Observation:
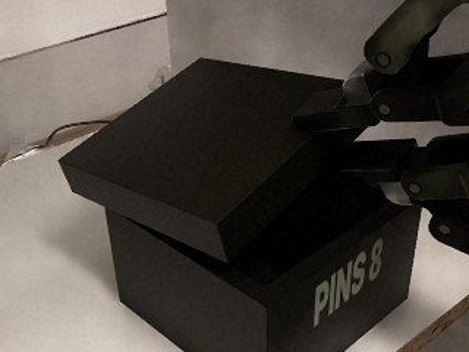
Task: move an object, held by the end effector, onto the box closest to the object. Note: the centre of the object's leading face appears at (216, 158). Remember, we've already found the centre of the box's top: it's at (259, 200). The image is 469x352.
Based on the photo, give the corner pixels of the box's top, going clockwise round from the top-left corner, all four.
(102, 204), (254, 130), (426, 195), (267, 308)
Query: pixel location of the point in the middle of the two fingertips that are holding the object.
(316, 137)
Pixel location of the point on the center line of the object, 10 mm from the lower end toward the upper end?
(211, 140)
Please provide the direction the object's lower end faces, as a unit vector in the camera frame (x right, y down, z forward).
[0.26, 0.76, 0.59]
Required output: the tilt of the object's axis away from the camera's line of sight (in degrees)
57
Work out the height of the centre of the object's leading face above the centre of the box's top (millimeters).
13
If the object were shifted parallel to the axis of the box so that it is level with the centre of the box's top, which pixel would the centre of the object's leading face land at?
(217, 182)
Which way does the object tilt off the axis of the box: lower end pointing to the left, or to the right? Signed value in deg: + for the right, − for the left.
10
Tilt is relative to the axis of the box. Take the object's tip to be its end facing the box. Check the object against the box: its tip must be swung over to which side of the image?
Left
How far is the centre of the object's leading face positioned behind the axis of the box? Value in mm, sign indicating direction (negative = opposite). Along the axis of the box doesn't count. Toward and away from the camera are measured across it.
16
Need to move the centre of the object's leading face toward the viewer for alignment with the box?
yes
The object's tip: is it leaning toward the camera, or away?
away
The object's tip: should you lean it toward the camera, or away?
toward
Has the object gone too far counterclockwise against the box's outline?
Yes
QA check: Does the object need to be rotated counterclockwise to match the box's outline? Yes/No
No
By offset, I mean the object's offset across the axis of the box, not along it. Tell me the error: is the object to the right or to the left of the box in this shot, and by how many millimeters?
To the left, 19 millimeters
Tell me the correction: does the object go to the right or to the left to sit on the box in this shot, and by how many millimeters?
To the right, 19 millimeters
